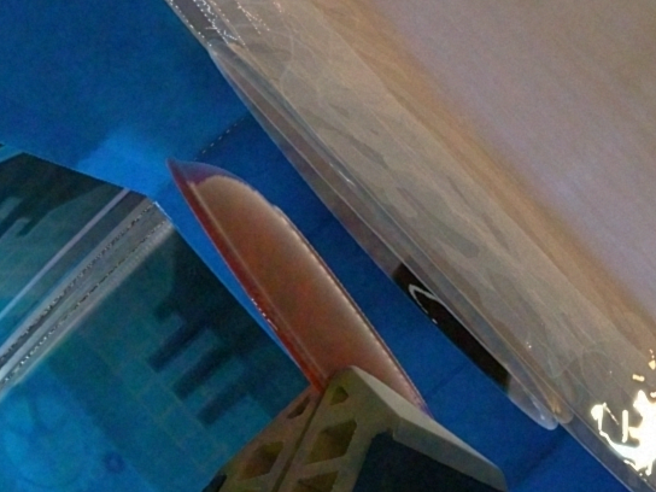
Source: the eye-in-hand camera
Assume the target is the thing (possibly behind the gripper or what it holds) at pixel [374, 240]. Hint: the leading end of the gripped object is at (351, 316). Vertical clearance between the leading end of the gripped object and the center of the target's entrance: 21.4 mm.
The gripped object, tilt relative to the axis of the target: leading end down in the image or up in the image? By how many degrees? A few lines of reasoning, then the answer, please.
Leading end at (351, 316)
10 mm back along its center line: (326, 335)
If it were straight, that would be at (328, 337)
The difference has a component of 3.2 px up in the image
At about 3.06 px/mm, that's 3.2 / 3.06 = 1.0 mm
Its rear end leans asin(1.0 / 10) = 6° that way, so its leading end points down in the image
Answer: down, 6°
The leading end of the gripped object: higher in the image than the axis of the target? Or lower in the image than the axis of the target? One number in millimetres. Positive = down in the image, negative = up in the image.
13.0
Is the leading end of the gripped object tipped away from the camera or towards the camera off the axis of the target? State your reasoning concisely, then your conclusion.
If it were straight, the gripped object would be seen about 93° from end-on
It's seen about 86° from end-on
Its rear end leans 93 - 86 = 7° towards the camera, so its leading end points away from the camera
Answer: away
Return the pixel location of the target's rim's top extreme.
(224, 74)
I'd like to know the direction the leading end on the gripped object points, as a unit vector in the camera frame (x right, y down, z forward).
[0.80, -0.58, 0.18]
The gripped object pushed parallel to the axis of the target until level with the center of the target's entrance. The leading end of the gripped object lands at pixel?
(399, 273)
